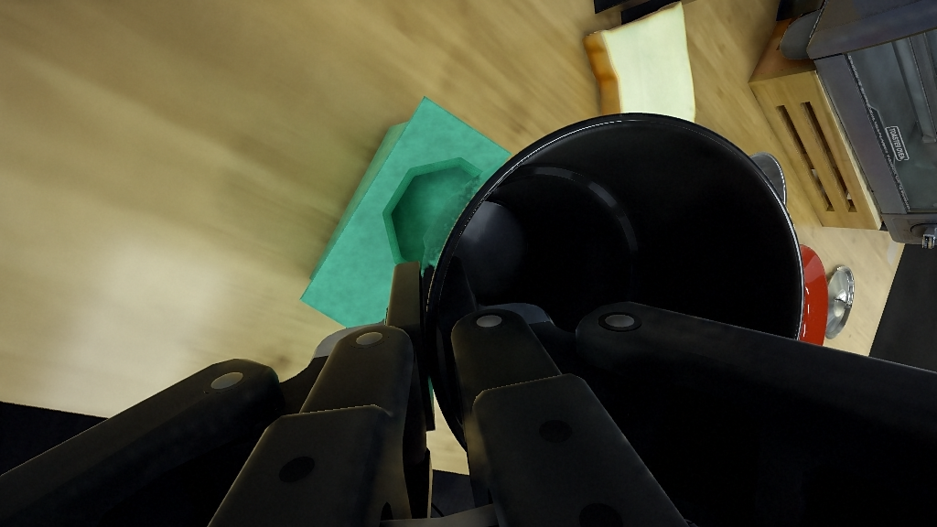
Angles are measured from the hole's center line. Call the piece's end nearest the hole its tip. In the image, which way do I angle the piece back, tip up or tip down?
Tip down
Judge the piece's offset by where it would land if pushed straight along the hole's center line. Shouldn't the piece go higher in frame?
Yes
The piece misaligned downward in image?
Yes
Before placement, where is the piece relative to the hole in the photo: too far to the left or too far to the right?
It's too far to the right.
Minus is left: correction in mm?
-15 mm
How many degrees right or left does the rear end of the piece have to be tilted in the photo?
8° left.
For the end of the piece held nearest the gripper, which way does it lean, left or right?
right
